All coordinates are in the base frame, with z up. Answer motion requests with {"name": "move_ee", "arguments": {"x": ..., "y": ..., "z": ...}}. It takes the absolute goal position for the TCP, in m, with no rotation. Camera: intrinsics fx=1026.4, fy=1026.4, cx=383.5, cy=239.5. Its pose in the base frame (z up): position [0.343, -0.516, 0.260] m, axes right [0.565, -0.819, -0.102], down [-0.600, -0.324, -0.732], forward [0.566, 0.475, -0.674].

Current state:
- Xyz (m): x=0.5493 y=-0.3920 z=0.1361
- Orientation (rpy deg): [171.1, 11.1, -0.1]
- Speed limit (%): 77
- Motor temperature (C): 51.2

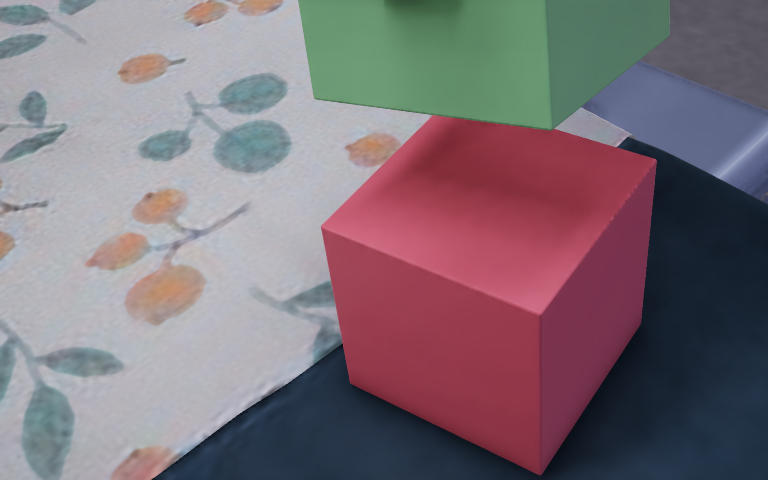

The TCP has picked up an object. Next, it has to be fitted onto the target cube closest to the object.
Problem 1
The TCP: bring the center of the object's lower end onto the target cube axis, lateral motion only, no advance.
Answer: {"name": "move_ee", "arguments": {"x": 0.5394, "y": -0.3953, "z": 0.1361}}

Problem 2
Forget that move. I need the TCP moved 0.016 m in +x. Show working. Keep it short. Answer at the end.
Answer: Now at x=0.5493 y=-0.3920 z=0.1361
Move by x=0.0160 y=0.0000 z=0.0000
x: 0.5493 + 0.0160 = 0.5653
y: -0.3920 + 0.0000 = -0.3920
z: 0.1361 + 0.0000 = 0.1361
Answer: {"name": "move_ee", "arguments": {"x": 0.5653, "y": -0.3920, "z": 0.1361}}
